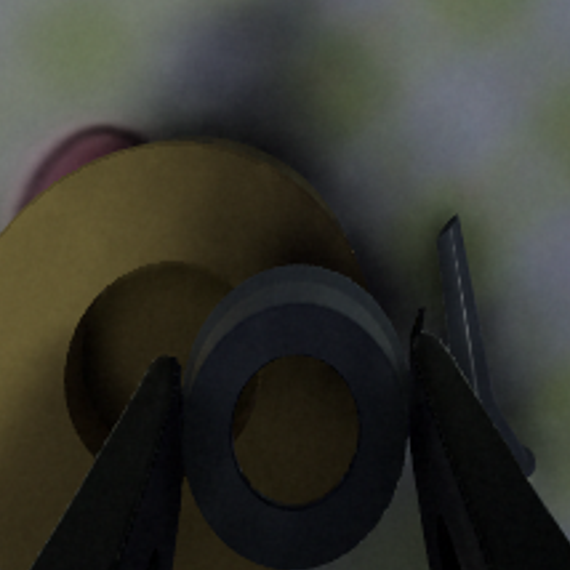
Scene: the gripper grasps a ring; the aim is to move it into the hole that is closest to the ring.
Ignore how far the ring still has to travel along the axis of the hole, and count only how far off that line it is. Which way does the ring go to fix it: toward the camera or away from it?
Away from the camera, 10.2 mm.

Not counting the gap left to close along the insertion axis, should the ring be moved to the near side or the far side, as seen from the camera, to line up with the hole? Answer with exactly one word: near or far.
far

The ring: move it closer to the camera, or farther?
Farther

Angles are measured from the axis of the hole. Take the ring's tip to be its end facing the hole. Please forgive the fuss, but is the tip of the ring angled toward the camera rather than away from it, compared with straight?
No

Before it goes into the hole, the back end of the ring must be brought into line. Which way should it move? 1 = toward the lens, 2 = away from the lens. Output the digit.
2

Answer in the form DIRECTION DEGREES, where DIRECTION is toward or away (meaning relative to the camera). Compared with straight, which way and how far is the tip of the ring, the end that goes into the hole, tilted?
away 5

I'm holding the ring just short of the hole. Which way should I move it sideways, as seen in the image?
Left.

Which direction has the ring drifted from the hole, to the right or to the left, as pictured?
It has drifted to the right.

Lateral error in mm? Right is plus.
23.3 mm
